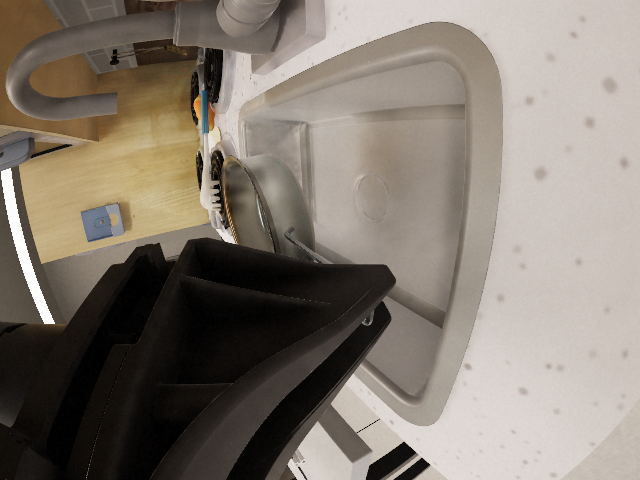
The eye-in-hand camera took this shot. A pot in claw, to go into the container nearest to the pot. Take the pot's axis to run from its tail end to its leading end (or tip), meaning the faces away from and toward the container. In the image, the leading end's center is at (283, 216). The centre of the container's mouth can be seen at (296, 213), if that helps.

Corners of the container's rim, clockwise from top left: (240, 116), (463, 43), (418, 415), (254, 261)
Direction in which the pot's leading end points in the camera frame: [0.83, -0.31, 0.46]
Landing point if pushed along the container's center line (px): (292, 214)
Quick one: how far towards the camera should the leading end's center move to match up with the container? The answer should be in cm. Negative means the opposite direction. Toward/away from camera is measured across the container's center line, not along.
0.72
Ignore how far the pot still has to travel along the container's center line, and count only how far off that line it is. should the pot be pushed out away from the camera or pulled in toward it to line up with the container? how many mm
pulled in toward the camera, 7.2 mm
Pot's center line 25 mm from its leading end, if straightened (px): (249, 222)
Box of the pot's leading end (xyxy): [258, 154, 317, 274]
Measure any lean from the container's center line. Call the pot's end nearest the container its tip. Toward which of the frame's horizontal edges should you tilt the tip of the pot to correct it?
Toward the bottom edge
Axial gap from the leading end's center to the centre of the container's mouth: 0.73 cm
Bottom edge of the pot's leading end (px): (300, 273)
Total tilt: 6°
